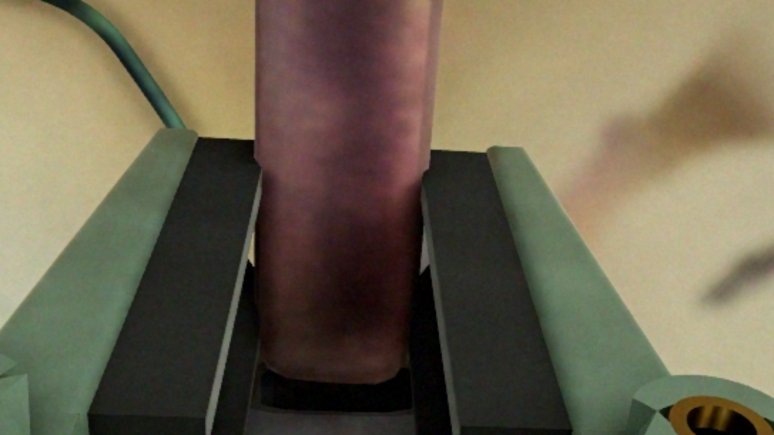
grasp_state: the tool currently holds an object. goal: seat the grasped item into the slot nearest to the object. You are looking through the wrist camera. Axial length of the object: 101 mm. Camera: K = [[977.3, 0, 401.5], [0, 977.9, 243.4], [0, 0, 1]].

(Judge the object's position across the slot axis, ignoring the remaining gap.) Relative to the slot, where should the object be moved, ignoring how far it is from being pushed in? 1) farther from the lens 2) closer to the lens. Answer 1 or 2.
2
